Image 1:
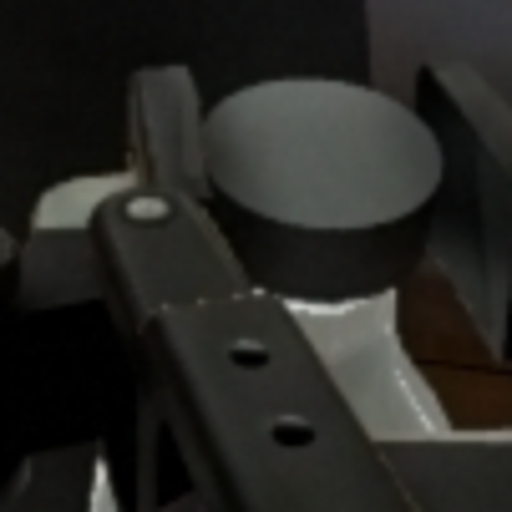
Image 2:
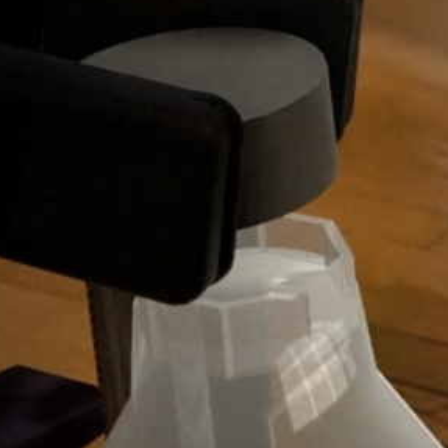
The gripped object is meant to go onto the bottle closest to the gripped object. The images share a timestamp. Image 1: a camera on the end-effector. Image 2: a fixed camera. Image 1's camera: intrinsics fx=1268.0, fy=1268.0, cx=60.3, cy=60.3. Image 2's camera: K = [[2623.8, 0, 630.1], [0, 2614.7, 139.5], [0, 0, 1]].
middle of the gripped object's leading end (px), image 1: (310, 221)
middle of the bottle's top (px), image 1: (305, 252)
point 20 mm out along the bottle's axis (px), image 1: (317, 131)
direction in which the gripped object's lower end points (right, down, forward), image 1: [0.02, 0.82, 0.56]
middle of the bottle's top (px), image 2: (242, 255)
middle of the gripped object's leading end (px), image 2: (203, 178)
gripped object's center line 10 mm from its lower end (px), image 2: (192, 95)
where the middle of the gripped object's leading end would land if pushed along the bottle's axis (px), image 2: (211, 249)
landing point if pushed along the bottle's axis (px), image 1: (304, 272)
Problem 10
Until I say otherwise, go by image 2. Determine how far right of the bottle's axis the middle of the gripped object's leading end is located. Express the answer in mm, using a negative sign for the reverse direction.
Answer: -3
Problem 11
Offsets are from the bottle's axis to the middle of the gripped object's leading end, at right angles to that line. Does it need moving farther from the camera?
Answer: No.
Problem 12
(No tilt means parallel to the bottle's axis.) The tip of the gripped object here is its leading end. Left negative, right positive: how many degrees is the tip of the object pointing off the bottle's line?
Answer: 2°
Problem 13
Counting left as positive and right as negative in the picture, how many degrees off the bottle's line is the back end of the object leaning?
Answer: 2°
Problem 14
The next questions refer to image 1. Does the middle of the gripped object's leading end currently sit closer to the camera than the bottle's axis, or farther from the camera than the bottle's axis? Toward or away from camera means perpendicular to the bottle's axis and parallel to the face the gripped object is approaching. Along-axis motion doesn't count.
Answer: closer
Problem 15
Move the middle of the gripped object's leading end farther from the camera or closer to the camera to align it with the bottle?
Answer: farther
